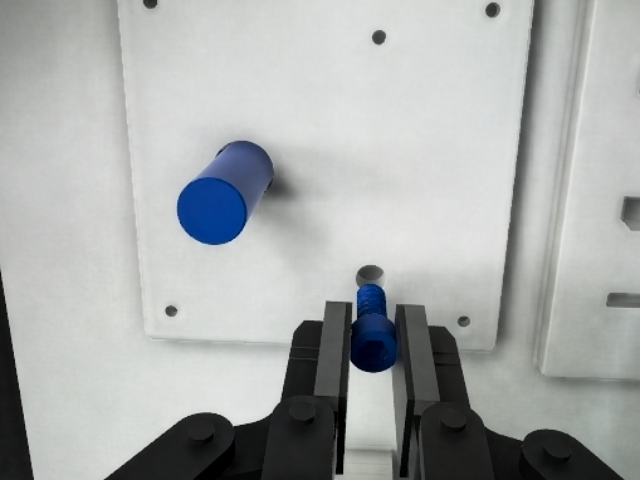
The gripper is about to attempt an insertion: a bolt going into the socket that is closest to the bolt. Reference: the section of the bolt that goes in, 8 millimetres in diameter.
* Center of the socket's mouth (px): (370, 278)
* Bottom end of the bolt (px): (371, 295)
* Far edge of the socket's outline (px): (371, 292)
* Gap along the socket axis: 12.0 mm
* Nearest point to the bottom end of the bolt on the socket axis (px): (371, 295)
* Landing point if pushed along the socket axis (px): (370, 278)
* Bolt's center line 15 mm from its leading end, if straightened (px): (371, 318)
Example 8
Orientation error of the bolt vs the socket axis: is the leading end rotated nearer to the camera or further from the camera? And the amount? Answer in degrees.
Nearer, 5 degrees
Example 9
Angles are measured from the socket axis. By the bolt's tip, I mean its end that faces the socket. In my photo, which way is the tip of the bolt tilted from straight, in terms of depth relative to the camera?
Toward the camera
